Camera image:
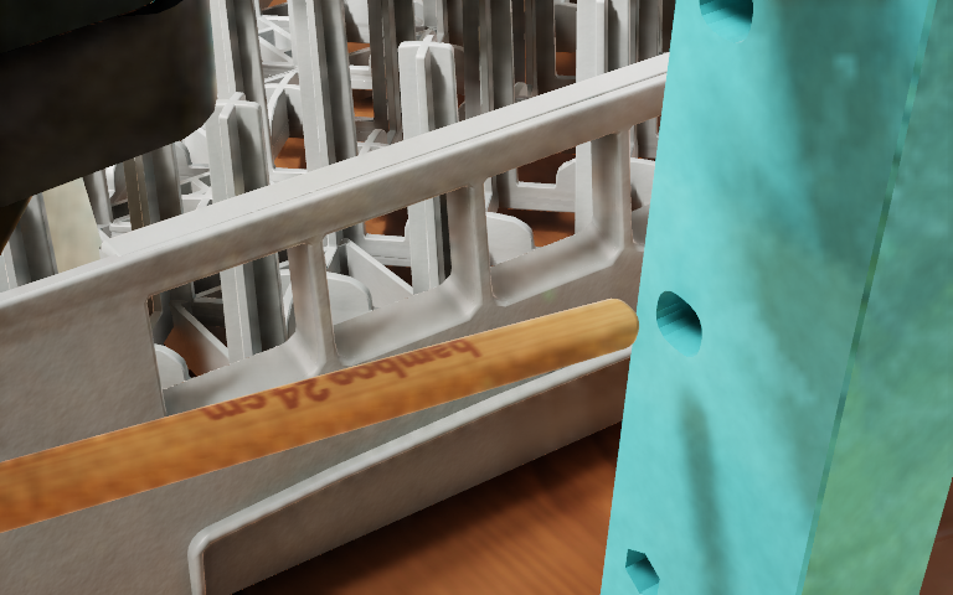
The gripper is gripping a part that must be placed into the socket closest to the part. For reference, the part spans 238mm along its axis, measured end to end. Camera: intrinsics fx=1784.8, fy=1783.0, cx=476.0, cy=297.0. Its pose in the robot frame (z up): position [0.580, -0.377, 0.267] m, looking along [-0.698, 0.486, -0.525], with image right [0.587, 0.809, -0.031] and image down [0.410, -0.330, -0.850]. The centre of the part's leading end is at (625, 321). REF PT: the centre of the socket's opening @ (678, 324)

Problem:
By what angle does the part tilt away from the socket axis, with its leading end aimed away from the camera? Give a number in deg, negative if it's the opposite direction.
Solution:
7
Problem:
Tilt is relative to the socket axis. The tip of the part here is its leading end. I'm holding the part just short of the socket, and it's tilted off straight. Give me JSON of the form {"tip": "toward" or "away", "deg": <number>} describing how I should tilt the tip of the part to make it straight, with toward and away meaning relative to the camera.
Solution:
{"tip": "toward", "deg": 7}
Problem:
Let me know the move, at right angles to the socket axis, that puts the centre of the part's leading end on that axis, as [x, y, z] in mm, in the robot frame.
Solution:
[-0.2, 0.0, -4.8]
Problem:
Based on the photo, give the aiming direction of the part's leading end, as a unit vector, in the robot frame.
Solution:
[-0.03, 0.99, -0.16]
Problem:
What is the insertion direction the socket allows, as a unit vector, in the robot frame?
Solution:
[0.00, 1.00, 0.00]
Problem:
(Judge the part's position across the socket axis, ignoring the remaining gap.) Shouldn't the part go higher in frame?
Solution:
No
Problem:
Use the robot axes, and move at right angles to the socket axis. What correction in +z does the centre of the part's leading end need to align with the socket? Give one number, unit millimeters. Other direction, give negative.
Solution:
-4.8
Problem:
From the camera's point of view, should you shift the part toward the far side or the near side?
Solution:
The far side
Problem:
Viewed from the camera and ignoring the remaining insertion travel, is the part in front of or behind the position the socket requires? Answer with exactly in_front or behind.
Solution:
in_front
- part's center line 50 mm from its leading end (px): (342, 401)
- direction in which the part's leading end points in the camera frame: [0.79, -0.20, 0.58]
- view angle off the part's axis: 50°
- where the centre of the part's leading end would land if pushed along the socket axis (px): (680, 297)
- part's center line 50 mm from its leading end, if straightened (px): (336, 447)
